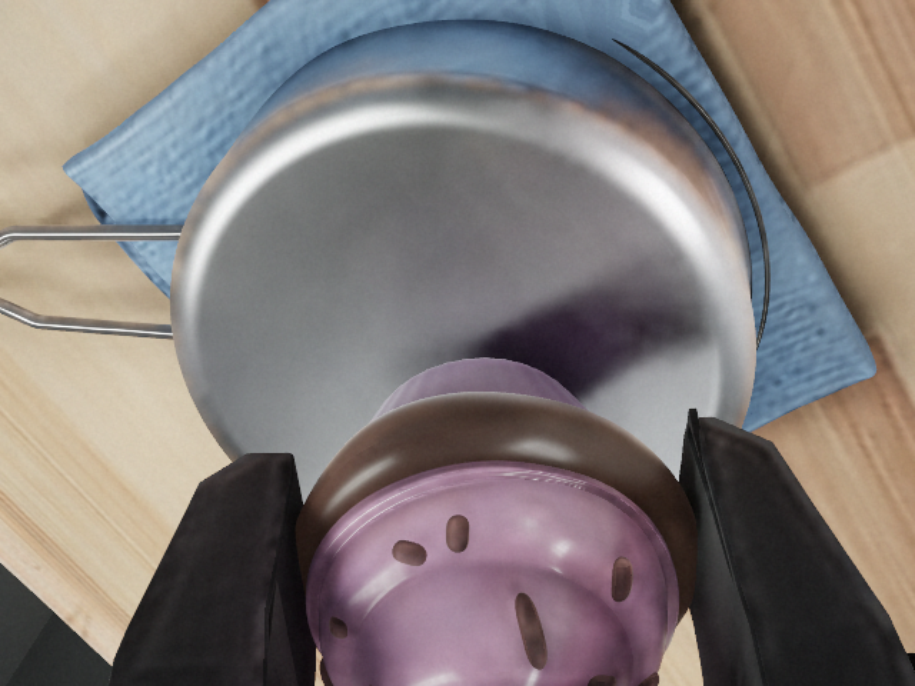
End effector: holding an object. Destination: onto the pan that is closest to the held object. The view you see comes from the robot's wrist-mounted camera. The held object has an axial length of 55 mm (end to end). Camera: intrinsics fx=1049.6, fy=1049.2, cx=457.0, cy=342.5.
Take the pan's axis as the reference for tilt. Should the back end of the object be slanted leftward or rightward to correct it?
It should be slanted leftward.
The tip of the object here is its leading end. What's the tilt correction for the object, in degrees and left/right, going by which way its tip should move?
12.4° right
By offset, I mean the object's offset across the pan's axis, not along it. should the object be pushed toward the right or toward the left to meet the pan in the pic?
toward the left
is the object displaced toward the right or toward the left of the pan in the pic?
toward the right
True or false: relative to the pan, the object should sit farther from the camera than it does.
False
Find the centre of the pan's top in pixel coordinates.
x=446, y=374
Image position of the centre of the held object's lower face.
x=477, y=437
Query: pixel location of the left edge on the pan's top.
x=172, y=301
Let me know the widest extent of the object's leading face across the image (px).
212 px
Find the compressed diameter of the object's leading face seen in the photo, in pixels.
159 px
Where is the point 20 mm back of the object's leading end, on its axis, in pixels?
x=487, y=537
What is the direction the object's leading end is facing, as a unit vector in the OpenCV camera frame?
[-0.05, -0.57, 0.82]
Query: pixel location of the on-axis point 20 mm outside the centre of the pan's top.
x=420, y=457
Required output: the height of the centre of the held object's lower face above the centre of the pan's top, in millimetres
8.9 mm
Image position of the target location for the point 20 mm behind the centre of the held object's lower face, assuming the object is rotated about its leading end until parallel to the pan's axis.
x=454, y=531
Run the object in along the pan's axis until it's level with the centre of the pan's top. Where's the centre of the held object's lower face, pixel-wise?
x=485, y=401
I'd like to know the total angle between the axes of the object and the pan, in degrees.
12.4°
